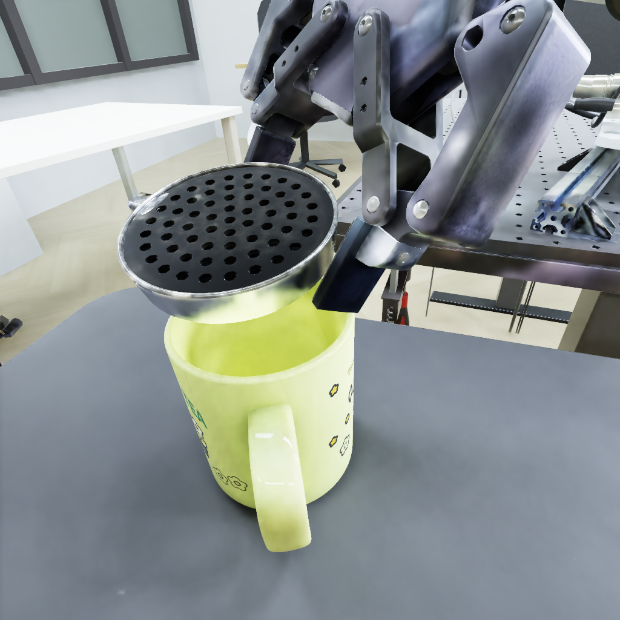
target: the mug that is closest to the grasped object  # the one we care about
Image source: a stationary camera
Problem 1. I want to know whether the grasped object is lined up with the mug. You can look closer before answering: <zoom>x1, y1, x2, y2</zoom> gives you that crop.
<zoom>110, 120, 460, 470</zoom>
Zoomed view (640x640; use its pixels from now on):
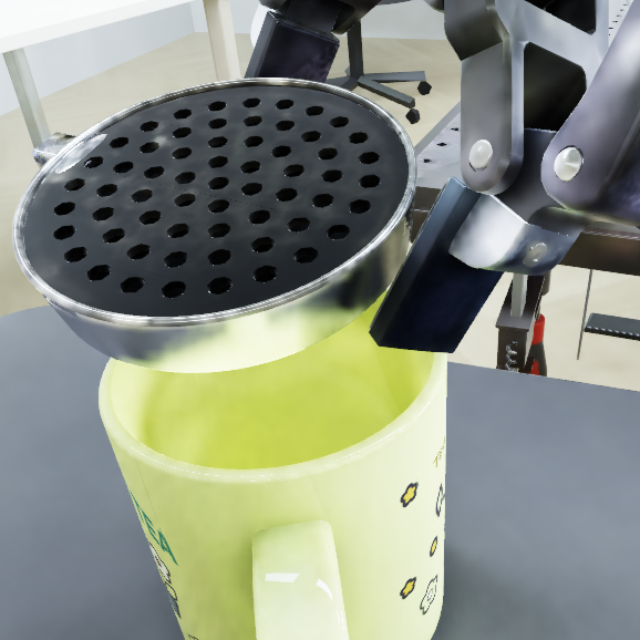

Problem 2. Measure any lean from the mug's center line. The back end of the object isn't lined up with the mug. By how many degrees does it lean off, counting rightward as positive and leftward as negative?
-4°

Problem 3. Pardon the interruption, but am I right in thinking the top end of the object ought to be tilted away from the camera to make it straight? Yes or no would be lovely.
Yes

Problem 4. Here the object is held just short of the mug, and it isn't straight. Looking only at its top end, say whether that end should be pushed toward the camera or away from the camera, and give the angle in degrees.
Away from the camera, 11°

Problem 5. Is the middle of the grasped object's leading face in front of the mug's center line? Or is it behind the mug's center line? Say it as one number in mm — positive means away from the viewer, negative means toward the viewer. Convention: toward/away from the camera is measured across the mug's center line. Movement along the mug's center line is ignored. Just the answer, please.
13.4
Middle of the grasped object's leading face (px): (235, 239)
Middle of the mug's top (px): (274, 353)
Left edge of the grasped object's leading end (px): (55, 277)
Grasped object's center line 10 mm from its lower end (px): (225, 206)
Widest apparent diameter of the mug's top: 353 px
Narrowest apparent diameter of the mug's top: 205 px
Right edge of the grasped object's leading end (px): (407, 203)
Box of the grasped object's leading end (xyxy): [56, 141, 411, 376]
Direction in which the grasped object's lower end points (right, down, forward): [0.09, 0.67, 0.74]
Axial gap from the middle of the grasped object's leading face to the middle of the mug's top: 25.7 mm
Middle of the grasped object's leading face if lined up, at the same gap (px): (259, 262)
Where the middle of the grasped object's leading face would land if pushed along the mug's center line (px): (251, 327)
